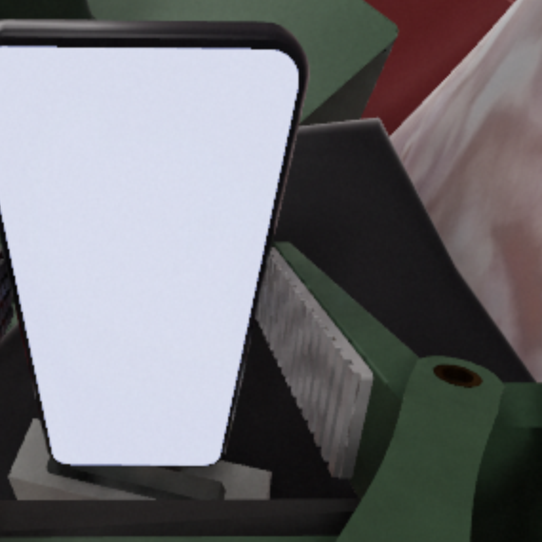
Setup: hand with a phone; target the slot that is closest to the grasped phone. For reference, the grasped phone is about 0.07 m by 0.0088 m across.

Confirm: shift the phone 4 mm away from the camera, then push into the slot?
Not yet. That move goes the wrong way. Tilt the phone's rear end 3° towards the camera, pivoting on its leading end. Roll it 13° clockwise, as seen from its rear end. Shift the phone 4 mm towards the camera. Then slide it straight in.
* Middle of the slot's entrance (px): [134, 477]
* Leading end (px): [136, 458]
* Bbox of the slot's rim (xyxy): [43, 443, 226, 515]
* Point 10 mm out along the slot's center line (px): [134, 466]
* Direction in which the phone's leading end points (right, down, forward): [-0.01, 0.72, 0.70]
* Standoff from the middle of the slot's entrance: 8 mm
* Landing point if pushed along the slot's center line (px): [136, 468]
